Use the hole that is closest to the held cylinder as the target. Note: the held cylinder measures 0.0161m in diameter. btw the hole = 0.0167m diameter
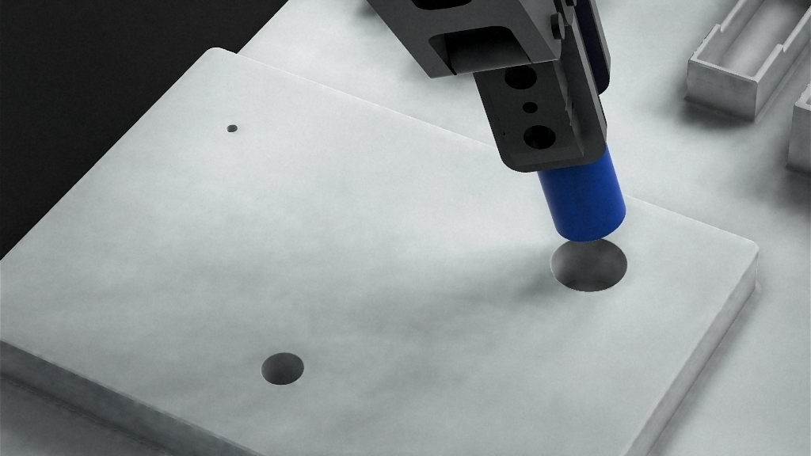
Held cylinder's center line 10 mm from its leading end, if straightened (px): (591, 184)
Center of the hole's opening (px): (588, 263)
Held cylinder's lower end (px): (590, 217)
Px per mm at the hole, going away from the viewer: 3.2
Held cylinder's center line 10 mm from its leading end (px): (580, 184)
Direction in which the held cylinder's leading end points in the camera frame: [0.28, 0.71, 0.65]

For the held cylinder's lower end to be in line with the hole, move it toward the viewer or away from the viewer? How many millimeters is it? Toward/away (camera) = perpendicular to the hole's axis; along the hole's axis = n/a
Toward, 2.8 mm

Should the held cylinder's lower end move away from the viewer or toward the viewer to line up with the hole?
Toward
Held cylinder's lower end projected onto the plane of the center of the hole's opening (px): (590, 254)

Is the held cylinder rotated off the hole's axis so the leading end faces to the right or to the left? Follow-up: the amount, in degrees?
Right, 14°

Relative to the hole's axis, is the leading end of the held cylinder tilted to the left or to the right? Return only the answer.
Right
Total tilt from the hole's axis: 14°
